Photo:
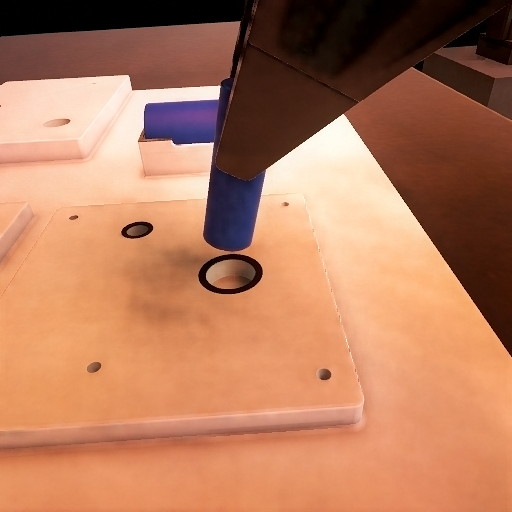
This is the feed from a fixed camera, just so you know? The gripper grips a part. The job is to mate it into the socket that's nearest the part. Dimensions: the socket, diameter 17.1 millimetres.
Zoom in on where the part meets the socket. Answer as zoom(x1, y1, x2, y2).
zoom(110, 170, 300, 360)
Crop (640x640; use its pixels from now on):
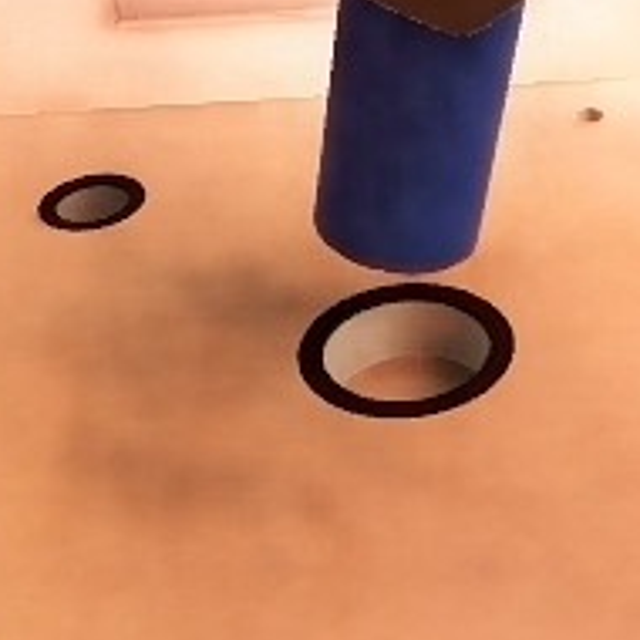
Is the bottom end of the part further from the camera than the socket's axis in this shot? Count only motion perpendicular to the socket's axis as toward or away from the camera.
Yes
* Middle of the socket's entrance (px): x=406, y=346
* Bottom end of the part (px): x=396, y=229
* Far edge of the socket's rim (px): x=401, y=296
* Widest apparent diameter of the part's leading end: 167 px
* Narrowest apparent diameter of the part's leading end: 91 px
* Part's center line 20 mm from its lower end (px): x=424, y=46
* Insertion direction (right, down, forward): [0.04, 0.81, 0.59]
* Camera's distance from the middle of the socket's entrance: 14.7 cm
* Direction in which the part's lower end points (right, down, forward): [-0.17, 0.80, 0.57]
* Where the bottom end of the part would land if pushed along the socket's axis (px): x=405, y=329
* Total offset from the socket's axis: 2.8 mm
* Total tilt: 12 degrees
